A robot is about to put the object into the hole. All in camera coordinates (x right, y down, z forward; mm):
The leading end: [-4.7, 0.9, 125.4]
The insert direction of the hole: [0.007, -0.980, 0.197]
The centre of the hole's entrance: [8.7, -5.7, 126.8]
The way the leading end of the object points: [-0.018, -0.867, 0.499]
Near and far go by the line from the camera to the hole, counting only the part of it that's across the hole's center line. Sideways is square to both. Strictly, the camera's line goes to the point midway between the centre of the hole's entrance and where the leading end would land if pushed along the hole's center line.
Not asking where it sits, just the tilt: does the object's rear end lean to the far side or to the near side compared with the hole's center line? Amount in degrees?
near side, 18.6 degrees
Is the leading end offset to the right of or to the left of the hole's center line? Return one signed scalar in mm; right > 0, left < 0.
-13.4
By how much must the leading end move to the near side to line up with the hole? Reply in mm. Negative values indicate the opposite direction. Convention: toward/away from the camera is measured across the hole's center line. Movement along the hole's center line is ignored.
-0.3
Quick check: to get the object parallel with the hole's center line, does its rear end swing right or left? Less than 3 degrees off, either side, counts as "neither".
neither
